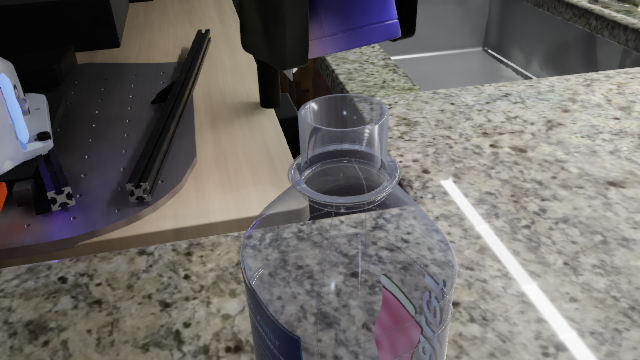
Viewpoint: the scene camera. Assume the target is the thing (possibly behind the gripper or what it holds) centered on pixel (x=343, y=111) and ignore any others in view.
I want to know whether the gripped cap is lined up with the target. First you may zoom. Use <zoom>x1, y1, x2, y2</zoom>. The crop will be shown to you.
<zoom>250, 0, 450, 200</zoom>
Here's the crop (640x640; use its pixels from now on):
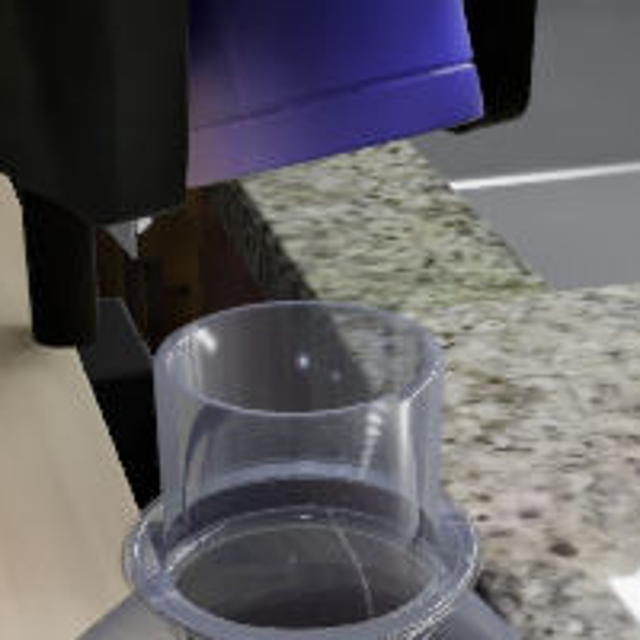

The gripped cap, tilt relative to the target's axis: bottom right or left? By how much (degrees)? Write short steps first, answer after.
Bottom at x=298, y=159
10 mm back along its center line: x=271, y=35
If it were straight, that would be at x=296, y=35
The difference has a component of 25.1 px left
At about 12.55 px/mm, that's 25.1 / 12.55 = 2.0 mm
Its rear end leans asin(2.0 / 10) = 12° that way, so its bottom points right
=> 12° right

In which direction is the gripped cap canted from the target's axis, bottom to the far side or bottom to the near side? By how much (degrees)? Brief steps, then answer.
If it were straight, the gripped cap would be seen about 72° from end-on
It's seen about 89° from end-on
Its rear end leans 89 - 72 = 17° to the far side, so its bottom points to the near side
=> 17° to the near side
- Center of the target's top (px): x=297, y=356
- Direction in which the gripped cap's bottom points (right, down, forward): [0.22, 0.95, 0.24]

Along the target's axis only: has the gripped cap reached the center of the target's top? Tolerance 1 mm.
No
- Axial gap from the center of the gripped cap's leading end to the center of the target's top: 17.4 mm
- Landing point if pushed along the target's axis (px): x=299, y=354
